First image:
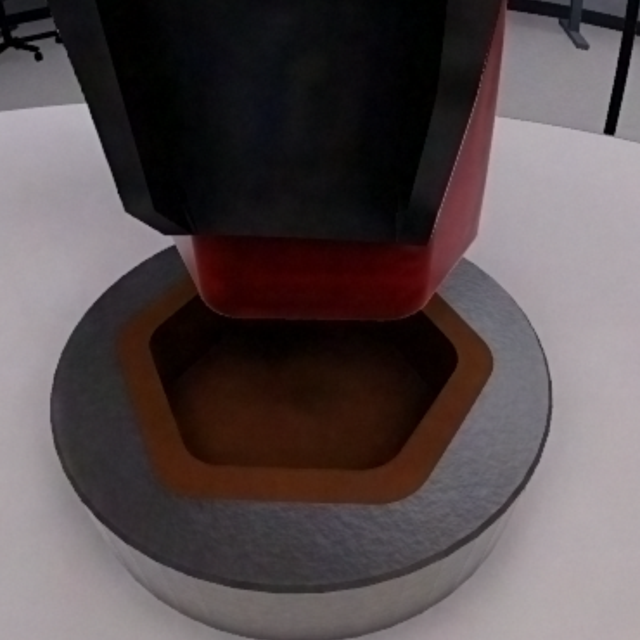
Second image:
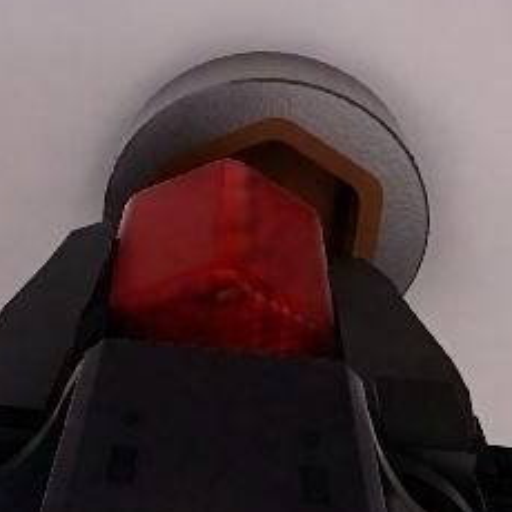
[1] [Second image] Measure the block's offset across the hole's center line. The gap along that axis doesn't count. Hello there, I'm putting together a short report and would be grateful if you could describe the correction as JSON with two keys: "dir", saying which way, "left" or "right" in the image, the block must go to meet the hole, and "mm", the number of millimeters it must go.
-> {"dir": "right", "mm": 9.2}
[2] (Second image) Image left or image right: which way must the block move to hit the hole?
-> Image right
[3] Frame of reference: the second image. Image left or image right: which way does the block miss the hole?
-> Image left
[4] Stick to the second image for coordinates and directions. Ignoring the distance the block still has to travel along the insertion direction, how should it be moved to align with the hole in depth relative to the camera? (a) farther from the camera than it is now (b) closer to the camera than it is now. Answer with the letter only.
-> a
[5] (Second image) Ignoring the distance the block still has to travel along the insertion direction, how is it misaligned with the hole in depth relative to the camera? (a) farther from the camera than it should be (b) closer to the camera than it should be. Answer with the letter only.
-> b
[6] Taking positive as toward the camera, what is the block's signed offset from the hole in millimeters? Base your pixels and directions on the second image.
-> +3.1 mm
